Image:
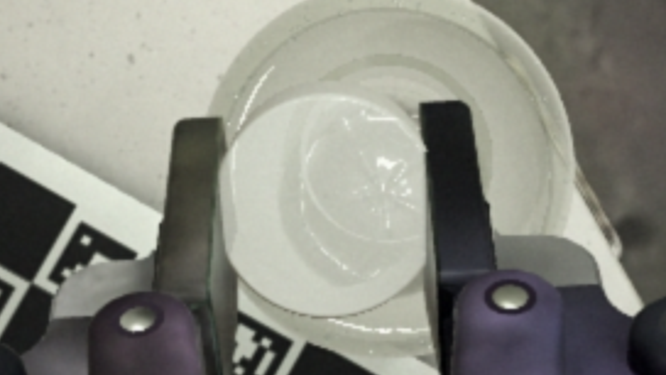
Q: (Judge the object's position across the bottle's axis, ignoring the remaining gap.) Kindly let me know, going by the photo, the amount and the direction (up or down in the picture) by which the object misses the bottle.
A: Down, 4.7 mm
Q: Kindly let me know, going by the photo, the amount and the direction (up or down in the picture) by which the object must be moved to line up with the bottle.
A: Up, 4.7 mm
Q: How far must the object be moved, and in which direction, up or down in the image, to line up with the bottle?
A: 4.7 mm up
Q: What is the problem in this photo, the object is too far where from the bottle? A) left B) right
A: A
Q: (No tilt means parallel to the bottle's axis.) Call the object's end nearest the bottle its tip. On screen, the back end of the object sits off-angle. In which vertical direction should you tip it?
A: Up
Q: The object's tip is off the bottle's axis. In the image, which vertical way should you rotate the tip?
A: Down
